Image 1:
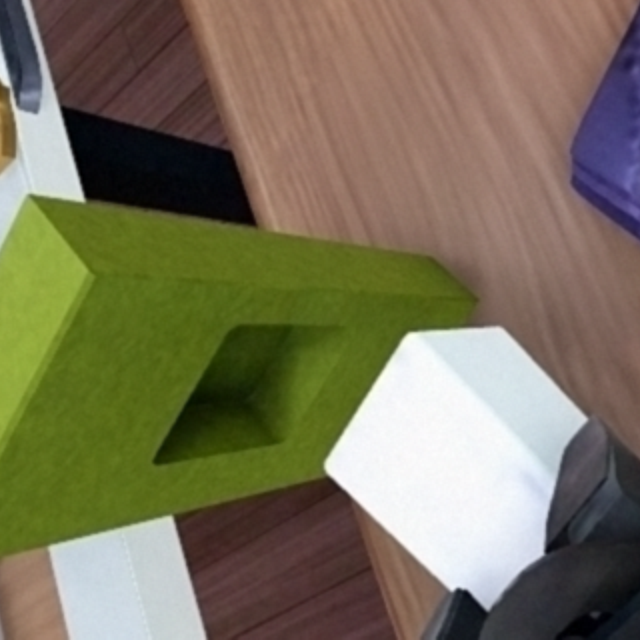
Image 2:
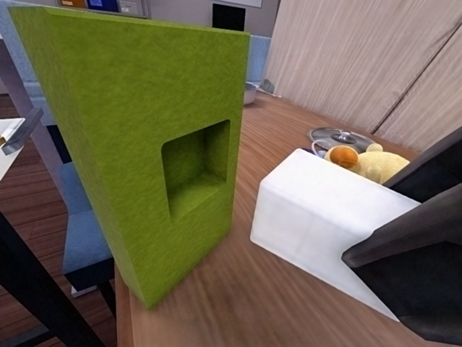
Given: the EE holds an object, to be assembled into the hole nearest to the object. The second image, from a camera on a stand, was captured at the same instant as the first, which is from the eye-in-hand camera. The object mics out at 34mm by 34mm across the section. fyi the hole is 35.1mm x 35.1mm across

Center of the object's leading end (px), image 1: (415, 390)
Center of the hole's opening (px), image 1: (262, 390)
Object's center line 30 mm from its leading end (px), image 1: (517, 493)
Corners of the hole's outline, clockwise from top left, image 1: (232, 324), (360, 325), (286, 442), (148, 467)
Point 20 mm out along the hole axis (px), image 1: (318, 455)
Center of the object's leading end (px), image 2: (273, 192)
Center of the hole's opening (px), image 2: (201, 170)
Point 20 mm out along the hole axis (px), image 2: (242, 191)
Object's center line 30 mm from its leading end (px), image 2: (343, 228)
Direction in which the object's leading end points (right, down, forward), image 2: [-0.79, -0.40, 0.47]
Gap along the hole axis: 24 mm
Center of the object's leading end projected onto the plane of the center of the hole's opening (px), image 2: (229, 171)
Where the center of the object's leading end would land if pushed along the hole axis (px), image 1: (343, 317)

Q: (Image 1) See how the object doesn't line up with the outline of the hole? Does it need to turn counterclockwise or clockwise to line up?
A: clockwise

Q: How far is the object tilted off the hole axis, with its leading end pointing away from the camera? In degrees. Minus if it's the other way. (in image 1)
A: -1.0

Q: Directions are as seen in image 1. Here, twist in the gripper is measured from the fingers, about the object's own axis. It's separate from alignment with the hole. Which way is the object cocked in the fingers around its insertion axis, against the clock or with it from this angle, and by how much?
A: Against the clock, 8.3°

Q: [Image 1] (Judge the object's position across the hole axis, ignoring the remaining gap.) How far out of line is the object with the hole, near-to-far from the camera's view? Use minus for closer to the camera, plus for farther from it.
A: -2 mm

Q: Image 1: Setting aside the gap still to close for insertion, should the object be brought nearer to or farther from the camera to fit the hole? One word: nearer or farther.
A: farther
